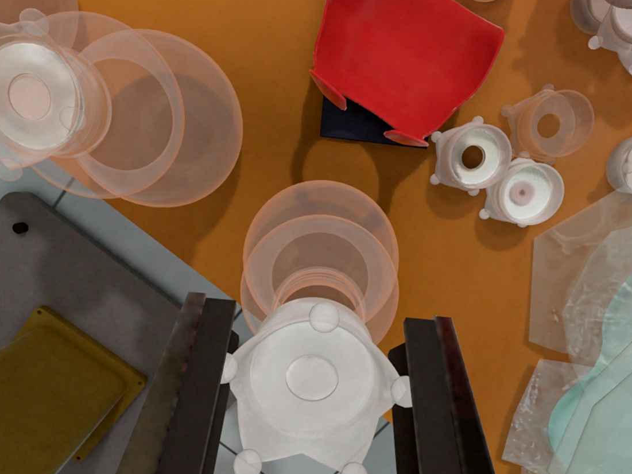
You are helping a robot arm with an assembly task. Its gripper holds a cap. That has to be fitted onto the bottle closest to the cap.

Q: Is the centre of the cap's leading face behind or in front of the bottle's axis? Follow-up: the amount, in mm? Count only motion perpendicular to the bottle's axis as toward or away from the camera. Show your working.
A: Leading end at (312, 354), bottle at (317, 323)
Gap along the axis ≈ 31.7 mm
Pushed straight on, it lands at (315, 317)
Its miss has a component of 6.4 px toward the viewer
Scale that way ≈ 2.36 px/mm
Offset = 6.4 / 2.36 = 2.7 mm
=> In front, 2.7 mm
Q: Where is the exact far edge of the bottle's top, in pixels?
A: (315, 365)
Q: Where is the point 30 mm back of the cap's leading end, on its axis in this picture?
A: (310, 409)
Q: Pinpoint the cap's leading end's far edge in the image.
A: (310, 408)
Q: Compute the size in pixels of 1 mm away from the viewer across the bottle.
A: 2.3
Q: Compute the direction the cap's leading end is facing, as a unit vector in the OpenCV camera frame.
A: [0.01, -0.23, 0.97]
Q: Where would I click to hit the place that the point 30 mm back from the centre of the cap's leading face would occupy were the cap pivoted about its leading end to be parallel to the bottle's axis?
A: (309, 411)
